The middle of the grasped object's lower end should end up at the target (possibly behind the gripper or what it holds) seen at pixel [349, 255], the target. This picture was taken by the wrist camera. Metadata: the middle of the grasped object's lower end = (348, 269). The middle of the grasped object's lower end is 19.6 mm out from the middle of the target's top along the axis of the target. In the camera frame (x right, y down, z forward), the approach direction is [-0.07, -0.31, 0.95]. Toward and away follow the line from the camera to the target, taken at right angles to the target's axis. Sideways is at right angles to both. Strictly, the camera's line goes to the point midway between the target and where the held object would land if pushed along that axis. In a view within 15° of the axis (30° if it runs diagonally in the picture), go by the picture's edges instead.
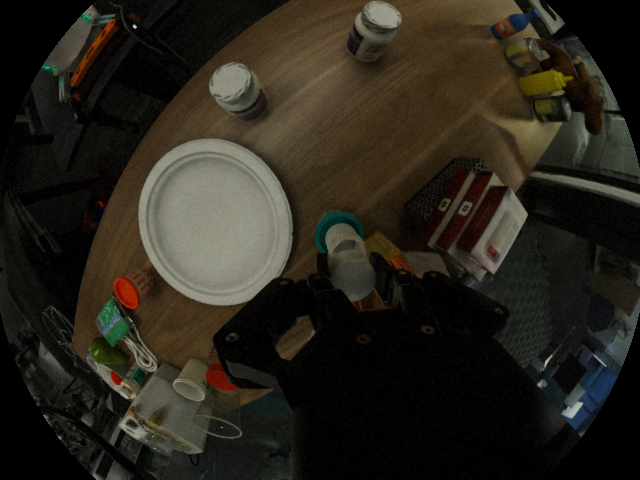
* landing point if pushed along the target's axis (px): (344, 259)
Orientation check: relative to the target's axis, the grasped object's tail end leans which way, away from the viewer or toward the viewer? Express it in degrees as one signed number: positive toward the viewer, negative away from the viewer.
0.9
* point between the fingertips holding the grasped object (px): (347, 263)
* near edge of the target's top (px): (342, 240)
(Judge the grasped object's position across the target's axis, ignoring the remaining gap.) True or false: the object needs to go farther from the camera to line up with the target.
False
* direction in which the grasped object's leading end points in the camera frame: [-0.06, -0.30, 0.95]
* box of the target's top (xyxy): [331, 238, 366, 271]
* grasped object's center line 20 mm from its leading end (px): (353, 282)
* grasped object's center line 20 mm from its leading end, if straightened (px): (354, 282)
